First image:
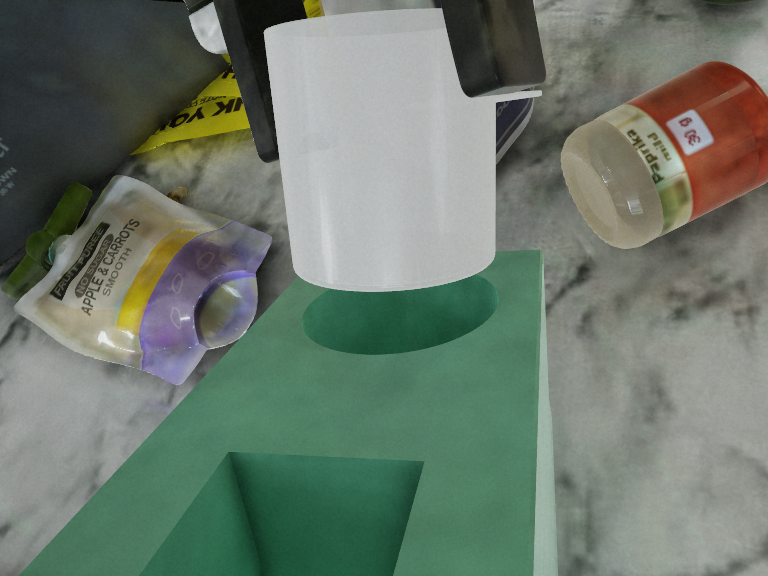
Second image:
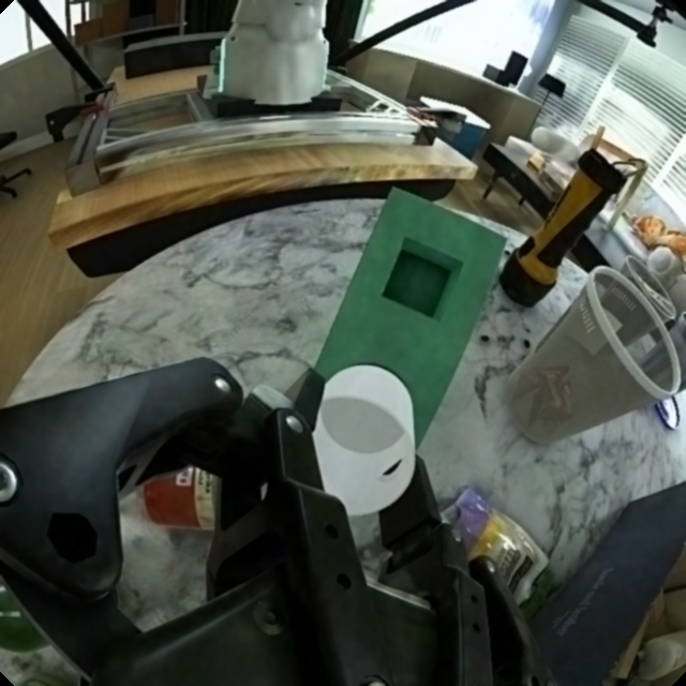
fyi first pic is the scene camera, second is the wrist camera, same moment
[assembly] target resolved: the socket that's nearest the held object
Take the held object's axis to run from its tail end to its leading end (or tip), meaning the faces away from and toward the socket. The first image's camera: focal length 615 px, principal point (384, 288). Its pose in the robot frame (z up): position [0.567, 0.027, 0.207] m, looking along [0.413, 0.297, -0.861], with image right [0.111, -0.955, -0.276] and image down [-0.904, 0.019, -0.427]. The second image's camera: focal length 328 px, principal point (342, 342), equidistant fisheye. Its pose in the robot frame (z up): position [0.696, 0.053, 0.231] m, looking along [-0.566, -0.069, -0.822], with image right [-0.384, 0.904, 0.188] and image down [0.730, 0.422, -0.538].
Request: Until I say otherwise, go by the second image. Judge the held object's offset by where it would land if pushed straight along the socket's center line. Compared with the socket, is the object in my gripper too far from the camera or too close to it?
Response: It's too close to the camera.
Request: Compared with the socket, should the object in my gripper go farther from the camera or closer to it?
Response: It should go farther from the camera.
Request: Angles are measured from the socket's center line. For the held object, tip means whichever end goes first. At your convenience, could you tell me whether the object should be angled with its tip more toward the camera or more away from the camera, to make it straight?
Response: Away
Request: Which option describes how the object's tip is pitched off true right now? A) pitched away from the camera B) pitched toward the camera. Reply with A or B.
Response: B
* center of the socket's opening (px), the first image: (399, 304)
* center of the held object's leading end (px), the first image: (394, 261)
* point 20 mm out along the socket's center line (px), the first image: (387, 222)
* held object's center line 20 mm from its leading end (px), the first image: (388, 171)
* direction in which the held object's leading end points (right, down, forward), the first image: [0.07, 0.95, 0.31]
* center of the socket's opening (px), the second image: (366, 408)
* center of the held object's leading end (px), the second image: (365, 411)
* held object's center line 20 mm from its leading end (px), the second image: (358, 427)
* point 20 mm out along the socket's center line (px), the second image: (364, 420)
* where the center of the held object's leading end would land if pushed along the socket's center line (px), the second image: (366, 405)
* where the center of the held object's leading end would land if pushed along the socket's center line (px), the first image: (400, 307)
